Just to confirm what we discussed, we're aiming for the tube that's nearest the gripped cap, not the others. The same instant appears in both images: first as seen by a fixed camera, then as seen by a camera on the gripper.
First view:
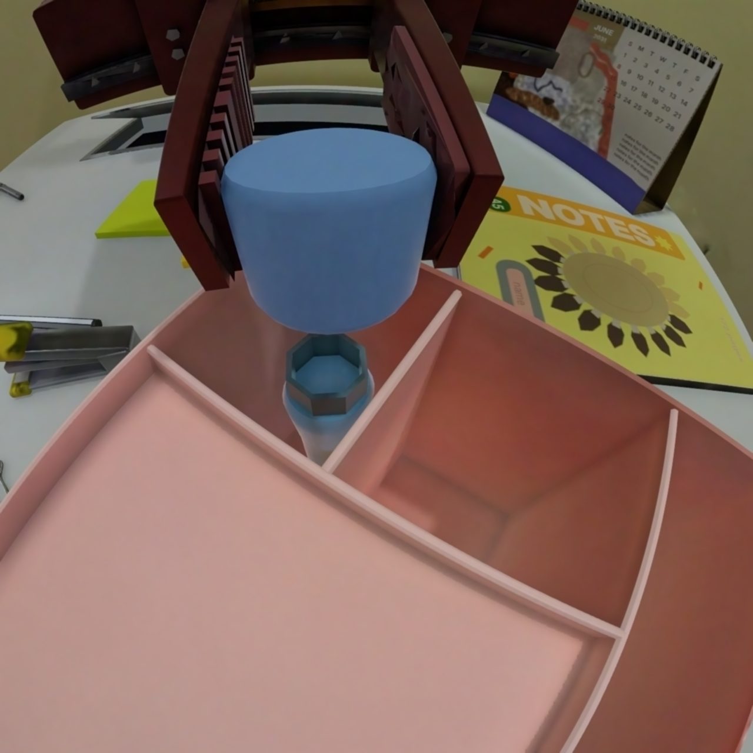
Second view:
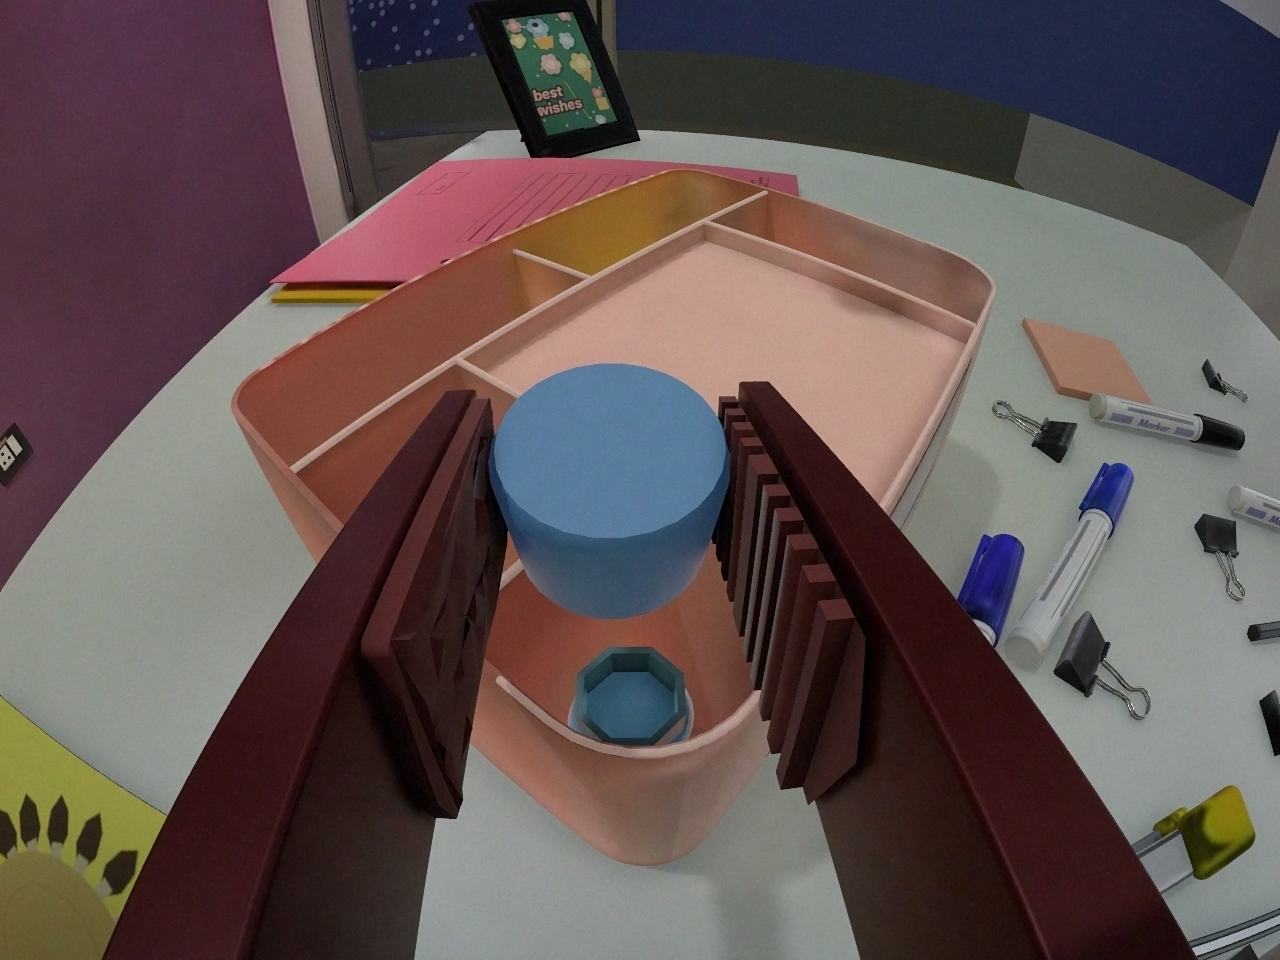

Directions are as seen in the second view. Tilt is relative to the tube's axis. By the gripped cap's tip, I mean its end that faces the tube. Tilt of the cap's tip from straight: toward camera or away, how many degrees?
Away, 6°
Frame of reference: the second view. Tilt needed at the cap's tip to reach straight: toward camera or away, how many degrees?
Toward, 6°
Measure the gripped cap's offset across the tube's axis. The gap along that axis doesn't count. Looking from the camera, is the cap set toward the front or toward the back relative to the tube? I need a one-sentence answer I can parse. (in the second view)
It is set toward the back.
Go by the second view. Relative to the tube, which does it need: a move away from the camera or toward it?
toward
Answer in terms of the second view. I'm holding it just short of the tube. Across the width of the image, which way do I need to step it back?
To the right.
